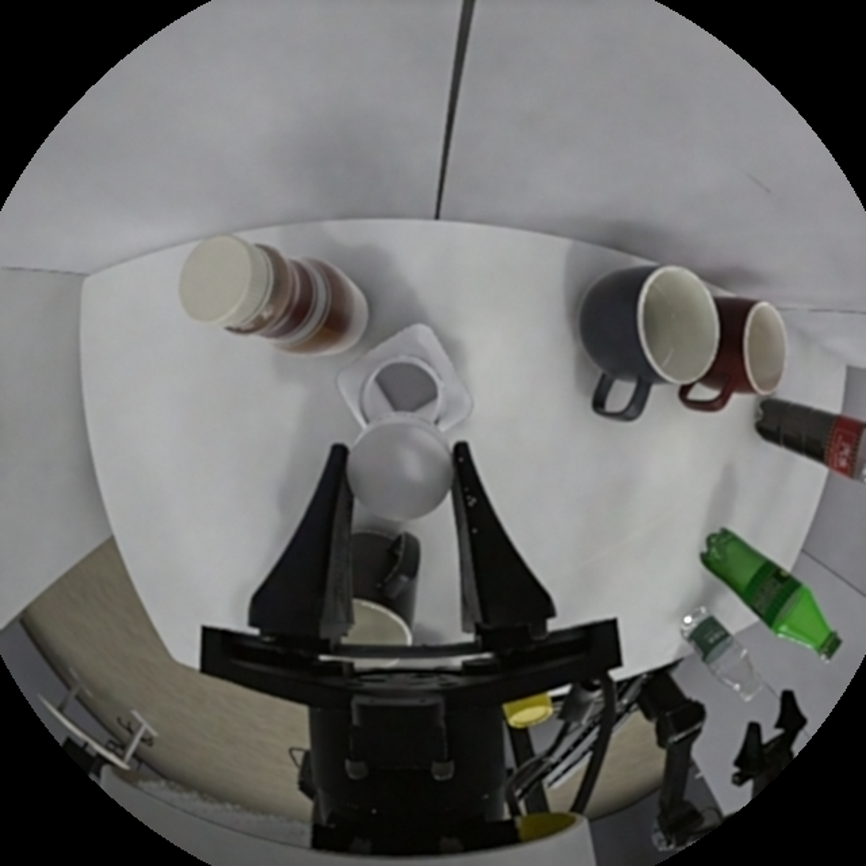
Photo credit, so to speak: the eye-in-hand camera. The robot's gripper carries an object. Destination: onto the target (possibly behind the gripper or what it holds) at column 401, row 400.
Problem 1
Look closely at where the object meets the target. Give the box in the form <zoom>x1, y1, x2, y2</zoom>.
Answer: <zoom>200, 270, 510, 580</zoom>
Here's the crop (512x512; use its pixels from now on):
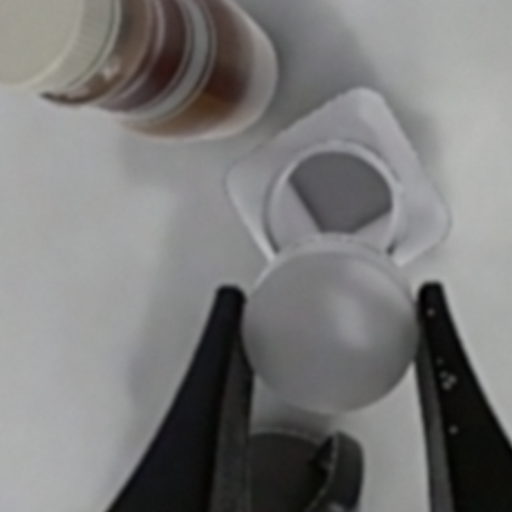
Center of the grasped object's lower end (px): [333, 312]
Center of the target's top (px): [332, 215]
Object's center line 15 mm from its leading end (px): [330, 335]
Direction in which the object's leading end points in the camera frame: [-0.04, -0.27, 0.96]

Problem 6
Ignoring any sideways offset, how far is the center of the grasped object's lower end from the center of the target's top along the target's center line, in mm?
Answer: Unclear when looking along the axis: about 2 to 17 mm. A side view would settle it.
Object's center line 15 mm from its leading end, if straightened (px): [330, 334]
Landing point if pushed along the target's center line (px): [334, 307]

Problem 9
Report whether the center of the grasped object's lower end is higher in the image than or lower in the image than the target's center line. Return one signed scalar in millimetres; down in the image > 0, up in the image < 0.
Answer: 24.4

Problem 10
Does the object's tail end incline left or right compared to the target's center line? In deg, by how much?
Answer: 0°

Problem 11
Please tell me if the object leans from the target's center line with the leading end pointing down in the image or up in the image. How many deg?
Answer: Up, 1°

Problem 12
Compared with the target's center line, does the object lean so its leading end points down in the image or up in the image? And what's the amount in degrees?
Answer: Up, 1°
